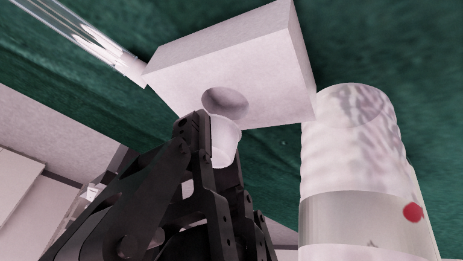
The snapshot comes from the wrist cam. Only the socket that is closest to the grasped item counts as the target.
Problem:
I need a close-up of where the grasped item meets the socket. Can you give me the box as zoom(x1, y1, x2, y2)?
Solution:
zoom(160, 40, 270, 150)
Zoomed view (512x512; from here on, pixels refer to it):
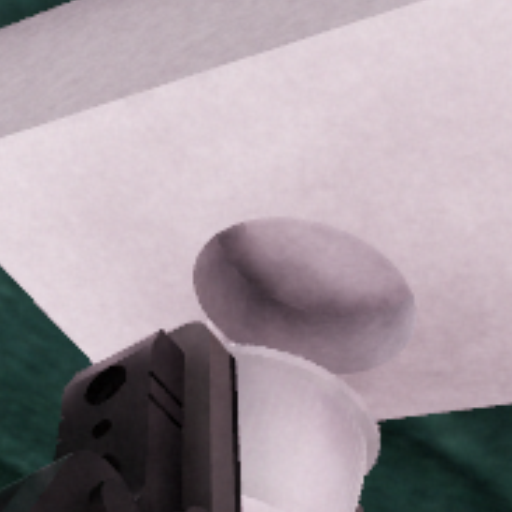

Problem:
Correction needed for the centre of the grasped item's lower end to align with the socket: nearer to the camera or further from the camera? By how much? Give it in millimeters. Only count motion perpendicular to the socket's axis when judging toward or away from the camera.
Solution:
5.7 mm nearer

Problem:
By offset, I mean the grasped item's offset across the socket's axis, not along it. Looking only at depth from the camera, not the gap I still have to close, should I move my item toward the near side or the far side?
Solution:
Toward the near side.

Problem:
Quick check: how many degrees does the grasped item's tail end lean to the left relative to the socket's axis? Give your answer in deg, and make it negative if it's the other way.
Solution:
1.0

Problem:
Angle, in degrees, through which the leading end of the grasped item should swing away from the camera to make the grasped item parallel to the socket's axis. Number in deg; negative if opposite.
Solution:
-1.0

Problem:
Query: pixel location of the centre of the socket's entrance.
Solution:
(303, 302)

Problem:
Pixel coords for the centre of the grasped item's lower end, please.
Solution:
(267, 420)

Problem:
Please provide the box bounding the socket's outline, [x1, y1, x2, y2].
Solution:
[193, 217, 416, 374]

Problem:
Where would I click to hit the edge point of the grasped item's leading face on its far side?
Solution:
(251, 478)

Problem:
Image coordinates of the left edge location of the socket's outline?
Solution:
(193, 269)

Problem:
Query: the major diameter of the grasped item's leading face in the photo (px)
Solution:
230

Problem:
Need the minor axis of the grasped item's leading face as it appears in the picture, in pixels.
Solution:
131

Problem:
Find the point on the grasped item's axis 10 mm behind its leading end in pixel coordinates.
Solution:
(250, 475)

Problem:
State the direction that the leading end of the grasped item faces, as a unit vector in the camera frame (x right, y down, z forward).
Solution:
[0.21, -0.79, 0.58]

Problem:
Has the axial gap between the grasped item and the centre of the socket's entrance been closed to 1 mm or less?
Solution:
No

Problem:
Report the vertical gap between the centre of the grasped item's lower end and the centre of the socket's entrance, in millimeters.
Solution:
19.3

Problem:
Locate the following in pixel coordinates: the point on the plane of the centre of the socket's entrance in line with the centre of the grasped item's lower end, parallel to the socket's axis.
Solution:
(295, 324)
